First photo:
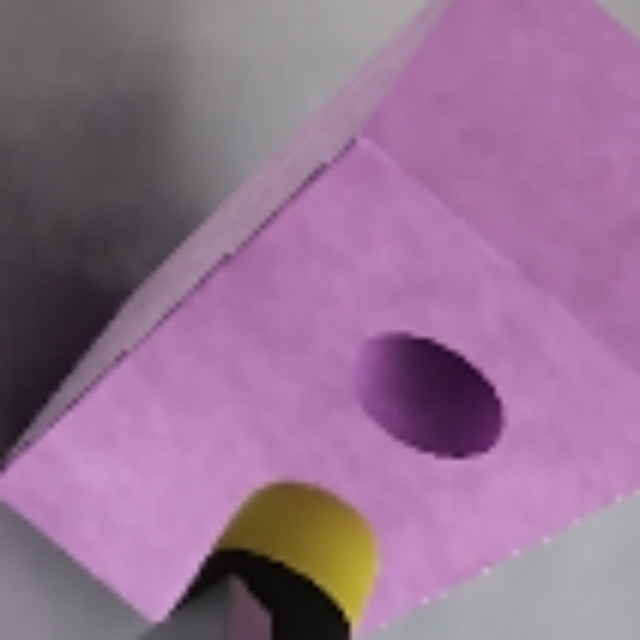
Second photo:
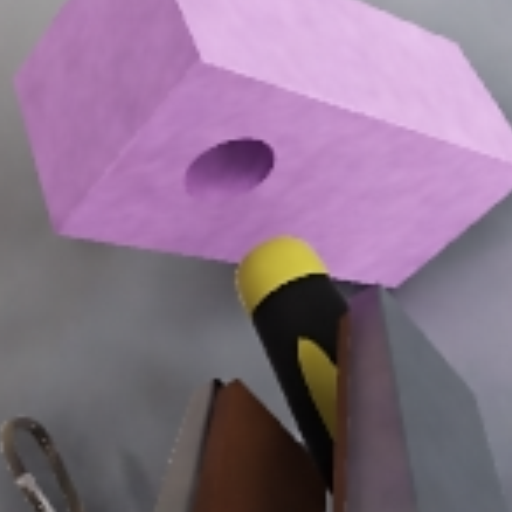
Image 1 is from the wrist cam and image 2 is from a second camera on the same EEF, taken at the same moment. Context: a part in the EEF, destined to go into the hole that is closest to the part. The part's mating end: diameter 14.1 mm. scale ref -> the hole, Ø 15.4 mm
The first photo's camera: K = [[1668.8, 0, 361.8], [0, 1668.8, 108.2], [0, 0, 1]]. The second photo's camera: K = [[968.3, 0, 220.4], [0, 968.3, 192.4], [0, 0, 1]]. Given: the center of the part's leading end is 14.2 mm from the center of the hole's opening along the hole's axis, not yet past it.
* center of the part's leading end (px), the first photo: [325, 508]
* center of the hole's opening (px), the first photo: [425, 397]
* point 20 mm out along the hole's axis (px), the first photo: [332, 565]
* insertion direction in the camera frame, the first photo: [0.41, -0.57, 0.71]
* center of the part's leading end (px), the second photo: [264, 252]
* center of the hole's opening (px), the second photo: [229, 171]
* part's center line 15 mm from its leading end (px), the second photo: [310, 332]
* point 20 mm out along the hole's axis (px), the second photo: [272, 273]
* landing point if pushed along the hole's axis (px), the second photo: [235, 182]
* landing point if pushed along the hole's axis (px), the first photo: [390, 394]
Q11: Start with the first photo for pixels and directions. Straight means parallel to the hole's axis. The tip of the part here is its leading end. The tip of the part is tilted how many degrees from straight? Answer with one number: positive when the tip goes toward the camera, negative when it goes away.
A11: +6.5°
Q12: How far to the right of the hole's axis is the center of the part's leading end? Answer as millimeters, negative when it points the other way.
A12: -2.9
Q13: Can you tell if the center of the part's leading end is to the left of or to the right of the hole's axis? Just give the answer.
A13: left
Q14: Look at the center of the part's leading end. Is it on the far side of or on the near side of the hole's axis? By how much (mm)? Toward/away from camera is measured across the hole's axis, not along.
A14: 2.2 mm to the far side
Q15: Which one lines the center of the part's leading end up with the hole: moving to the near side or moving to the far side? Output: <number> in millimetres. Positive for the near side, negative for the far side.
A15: 2.2
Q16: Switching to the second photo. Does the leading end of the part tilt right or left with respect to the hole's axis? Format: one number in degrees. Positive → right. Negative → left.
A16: -6.2
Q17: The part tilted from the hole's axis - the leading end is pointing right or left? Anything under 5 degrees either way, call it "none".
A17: left
